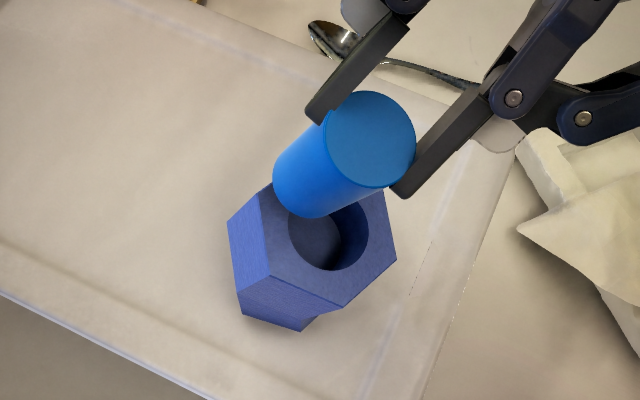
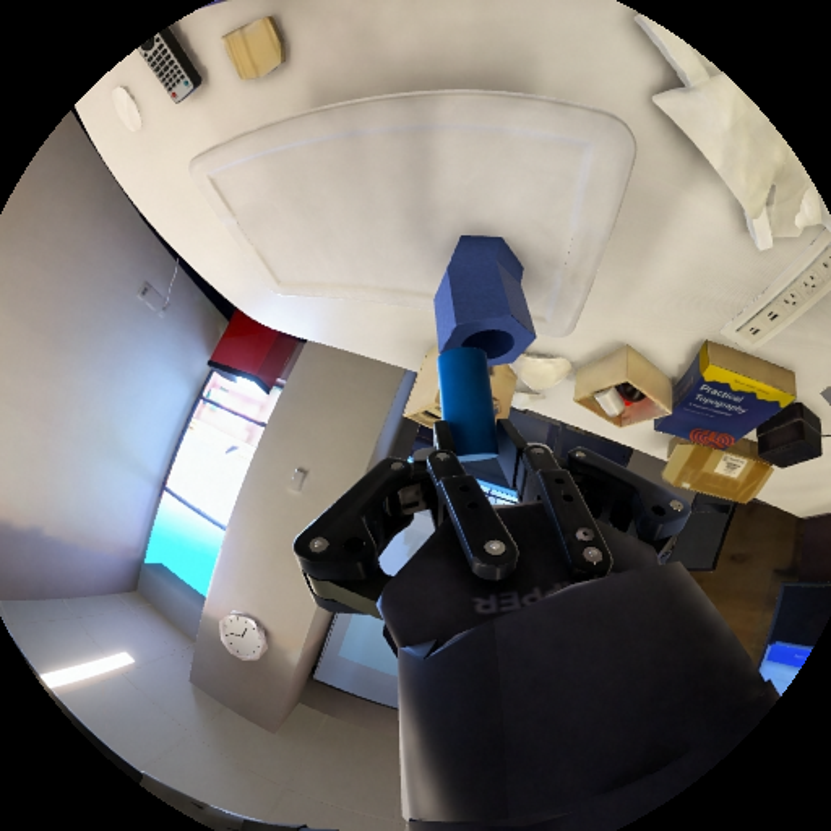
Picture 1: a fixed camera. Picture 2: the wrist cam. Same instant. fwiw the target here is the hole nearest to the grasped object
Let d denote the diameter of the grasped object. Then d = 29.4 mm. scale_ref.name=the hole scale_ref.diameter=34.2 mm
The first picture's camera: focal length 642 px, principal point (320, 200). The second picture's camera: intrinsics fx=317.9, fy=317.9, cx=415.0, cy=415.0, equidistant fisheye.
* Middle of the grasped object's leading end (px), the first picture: (309, 179)
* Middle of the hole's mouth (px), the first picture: (329, 227)
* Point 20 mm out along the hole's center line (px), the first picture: (350, 214)
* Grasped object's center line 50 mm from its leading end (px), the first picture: (359, 146)
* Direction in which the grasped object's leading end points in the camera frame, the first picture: [-0.32, 0.17, 0.93]
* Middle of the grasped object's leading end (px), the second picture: (461, 357)
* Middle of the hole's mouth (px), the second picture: (488, 345)
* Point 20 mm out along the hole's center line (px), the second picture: (492, 373)
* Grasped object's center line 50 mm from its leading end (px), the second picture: (470, 441)
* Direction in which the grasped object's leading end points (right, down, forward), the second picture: [-0.05, -0.96, 0.26]
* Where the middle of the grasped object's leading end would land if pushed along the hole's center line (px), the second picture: (459, 342)
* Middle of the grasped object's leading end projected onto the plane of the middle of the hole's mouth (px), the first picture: (299, 188)
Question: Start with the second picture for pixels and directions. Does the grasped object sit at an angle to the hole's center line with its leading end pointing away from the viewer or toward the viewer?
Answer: Toward
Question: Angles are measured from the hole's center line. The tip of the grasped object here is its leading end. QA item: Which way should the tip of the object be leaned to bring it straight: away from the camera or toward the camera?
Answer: The tip should be leaned 6.3° away from the camera.
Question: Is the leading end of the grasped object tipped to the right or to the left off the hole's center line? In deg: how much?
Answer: Right, 0.9 degrees
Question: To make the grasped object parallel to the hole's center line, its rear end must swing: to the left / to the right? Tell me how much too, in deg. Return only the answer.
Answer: Right, 0.9 degrees
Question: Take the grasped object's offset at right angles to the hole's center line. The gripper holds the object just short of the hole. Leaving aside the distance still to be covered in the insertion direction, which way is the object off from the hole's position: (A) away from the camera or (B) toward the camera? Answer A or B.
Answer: B
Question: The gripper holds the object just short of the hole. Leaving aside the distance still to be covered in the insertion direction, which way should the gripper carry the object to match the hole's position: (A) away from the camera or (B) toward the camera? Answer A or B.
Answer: A
